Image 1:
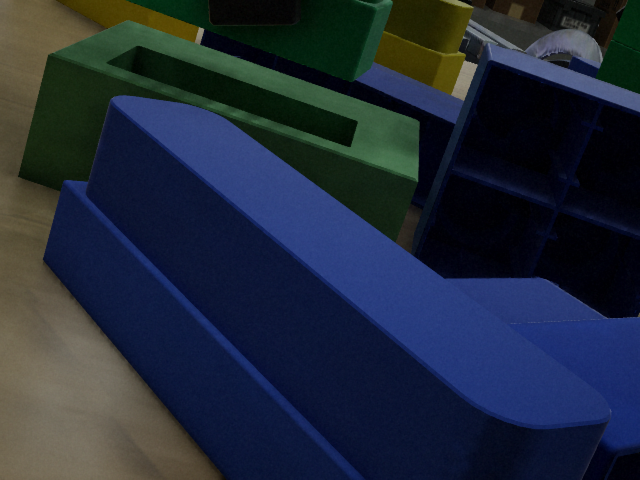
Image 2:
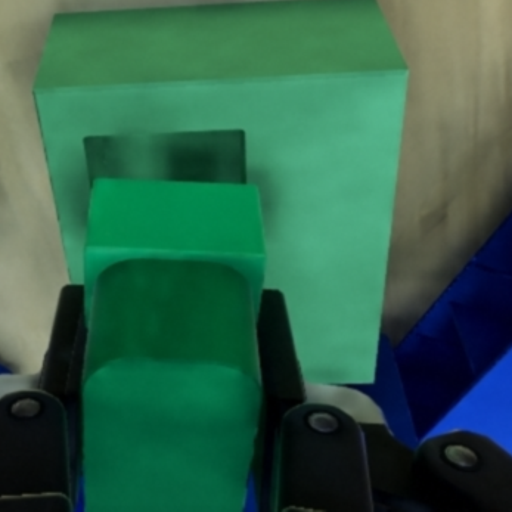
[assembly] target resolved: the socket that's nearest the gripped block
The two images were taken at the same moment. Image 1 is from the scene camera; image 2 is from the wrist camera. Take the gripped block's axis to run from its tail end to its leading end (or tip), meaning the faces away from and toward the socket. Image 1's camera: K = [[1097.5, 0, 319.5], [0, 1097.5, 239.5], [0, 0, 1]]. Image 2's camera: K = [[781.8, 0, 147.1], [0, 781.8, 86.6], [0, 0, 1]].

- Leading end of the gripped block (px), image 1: (249, 34)
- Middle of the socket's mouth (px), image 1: (238, 93)
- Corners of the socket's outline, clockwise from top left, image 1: (104, 63), (138, 45), (358, 121), (350, 147)
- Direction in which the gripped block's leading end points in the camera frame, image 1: [-0.31, 0.90, 0.31]
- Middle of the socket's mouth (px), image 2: (173, 248)
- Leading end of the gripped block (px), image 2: (168, 297)
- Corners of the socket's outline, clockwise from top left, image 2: (82, 136), (245, 128), (249, 341), (115, 345)
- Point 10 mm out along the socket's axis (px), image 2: (173, 281)
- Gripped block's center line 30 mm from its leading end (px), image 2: (166, 426)
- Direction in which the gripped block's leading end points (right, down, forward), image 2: [0.03, -0.54, 0.84]
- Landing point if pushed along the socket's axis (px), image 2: (169, 242)
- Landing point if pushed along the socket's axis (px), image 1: (231, 92)

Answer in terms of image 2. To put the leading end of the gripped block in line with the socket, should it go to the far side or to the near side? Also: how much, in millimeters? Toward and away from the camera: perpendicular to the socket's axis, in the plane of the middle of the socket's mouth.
Far side, 1.7 mm

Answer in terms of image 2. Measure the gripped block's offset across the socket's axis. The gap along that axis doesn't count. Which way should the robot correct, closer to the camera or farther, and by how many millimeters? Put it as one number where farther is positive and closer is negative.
+1.7 mm

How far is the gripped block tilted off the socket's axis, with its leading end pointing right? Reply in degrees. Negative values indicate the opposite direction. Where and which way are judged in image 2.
0

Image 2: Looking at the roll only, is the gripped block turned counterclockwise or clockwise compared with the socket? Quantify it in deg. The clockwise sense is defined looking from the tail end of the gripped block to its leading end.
Clockwise, 6 degrees

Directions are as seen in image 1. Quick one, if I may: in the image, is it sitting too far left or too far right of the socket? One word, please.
left

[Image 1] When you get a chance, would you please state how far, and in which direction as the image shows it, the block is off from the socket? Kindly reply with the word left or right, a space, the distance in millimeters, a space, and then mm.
left 1.8 mm
